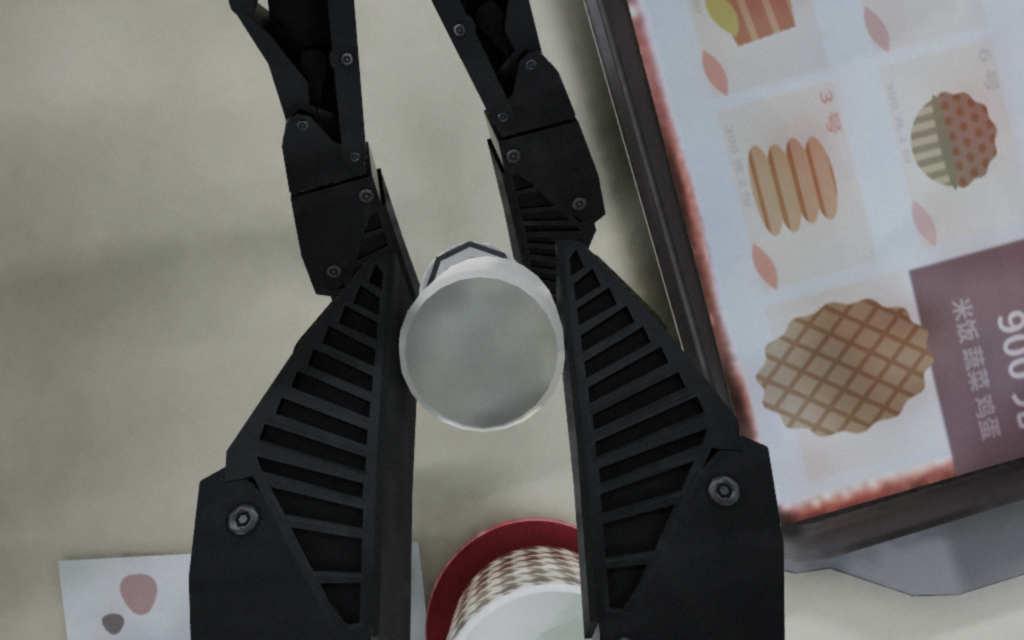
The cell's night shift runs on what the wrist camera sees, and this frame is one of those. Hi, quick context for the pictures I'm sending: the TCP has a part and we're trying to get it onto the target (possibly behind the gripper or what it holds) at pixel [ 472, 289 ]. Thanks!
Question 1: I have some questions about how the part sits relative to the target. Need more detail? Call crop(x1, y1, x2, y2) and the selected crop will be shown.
crop(370, 180, 640, 450)
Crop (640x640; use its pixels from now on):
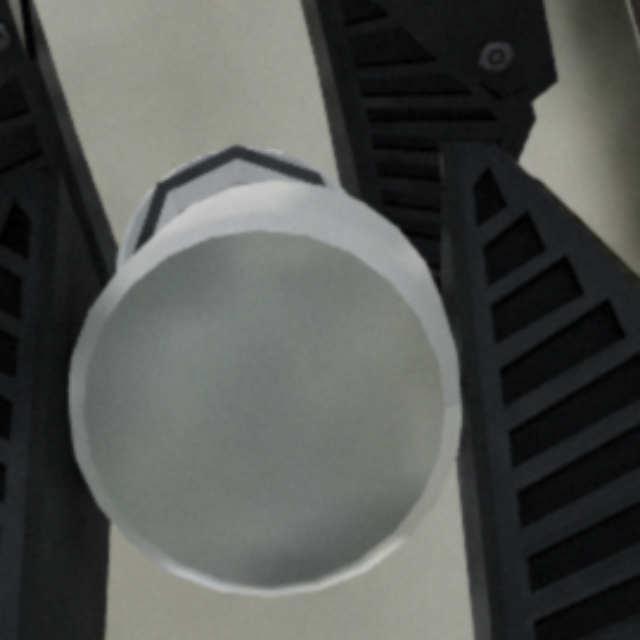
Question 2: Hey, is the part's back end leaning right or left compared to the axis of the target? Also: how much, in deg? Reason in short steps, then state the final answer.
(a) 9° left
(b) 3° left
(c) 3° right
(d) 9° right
Leading end at (280, 348)
20 mm back along its center line: (268, 394)
If it were straight, that would be at (283, 347)
The difference has a component of 15.0 px left
At about 12.73 px/mm, that's 15.0 / 12.73 = 1.2 mm
Its back end leans asin(1.2 / 20) = 3° that way, so its leading end points right
=> b
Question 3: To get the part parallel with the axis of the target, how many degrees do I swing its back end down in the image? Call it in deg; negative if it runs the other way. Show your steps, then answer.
Leading end at (280, 348)
20 mm back along its center line: (268, 394)
If it were straight, that would be at (283, 347)
The difference has a component of 47.9 px down in the image
At about 12.72 px/mm, that's 47.9 / 12.72 = 3.8 mm
Its back end leans asin(3.8 / 20) = 11° that way, so its leading end points up in the image
=> -11
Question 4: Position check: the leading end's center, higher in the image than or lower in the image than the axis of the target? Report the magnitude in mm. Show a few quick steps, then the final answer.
Leading end at (280, 348), target at (244, 259)
Gap along the axis ≈ 34.2 mm
Pushed straight on, it lands at (277, 351)
Its miss has a component of 91.9 px down in the image
Scale that way ≈ 9.07 px/mm
Offset = 91.9 / 9.07 = 10.1 mm
=> Lower, 10.1 mm
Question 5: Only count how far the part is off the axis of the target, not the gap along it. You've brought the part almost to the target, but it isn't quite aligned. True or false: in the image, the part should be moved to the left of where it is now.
True
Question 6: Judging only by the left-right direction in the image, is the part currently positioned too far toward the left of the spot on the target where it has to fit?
No
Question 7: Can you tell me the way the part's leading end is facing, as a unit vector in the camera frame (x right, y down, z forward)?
[0.02, -0.17, 0.99]
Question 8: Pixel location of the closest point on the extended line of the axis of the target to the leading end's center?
(239, 236)
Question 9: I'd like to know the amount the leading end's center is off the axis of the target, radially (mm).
10.8 mm
